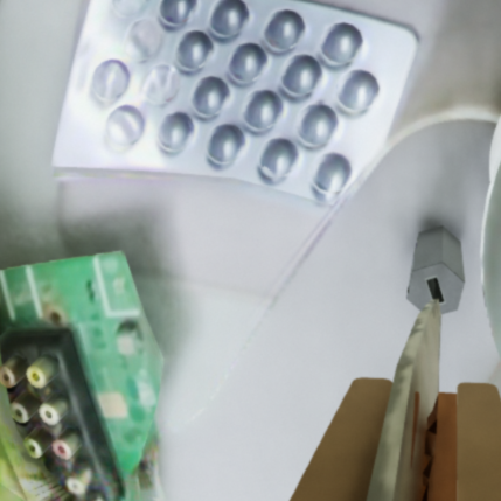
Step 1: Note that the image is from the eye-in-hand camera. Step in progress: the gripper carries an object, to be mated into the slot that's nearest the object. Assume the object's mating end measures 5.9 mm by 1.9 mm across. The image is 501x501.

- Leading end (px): (435, 301)
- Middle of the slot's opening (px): (435, 291)
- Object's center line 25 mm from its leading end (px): (431, 327)
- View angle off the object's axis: 12°
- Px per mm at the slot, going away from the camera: 3.8
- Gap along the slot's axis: 7.7 mm
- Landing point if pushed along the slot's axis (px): (435, 290)
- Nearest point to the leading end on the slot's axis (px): (435, 302)
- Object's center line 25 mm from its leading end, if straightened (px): (433, 347)
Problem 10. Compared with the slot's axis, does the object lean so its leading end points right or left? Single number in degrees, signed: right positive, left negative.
+1
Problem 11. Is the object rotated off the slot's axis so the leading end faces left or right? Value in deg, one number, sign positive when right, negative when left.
+1
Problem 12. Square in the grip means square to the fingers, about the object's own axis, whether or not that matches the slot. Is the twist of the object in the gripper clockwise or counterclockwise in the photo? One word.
counterclockwise
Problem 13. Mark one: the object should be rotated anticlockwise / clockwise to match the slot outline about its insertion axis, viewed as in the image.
anticlockwise
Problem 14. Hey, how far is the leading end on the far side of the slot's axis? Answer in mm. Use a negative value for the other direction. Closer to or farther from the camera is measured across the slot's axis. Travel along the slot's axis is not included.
-0.2
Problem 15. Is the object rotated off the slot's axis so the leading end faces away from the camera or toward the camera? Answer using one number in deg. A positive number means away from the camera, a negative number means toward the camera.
+9
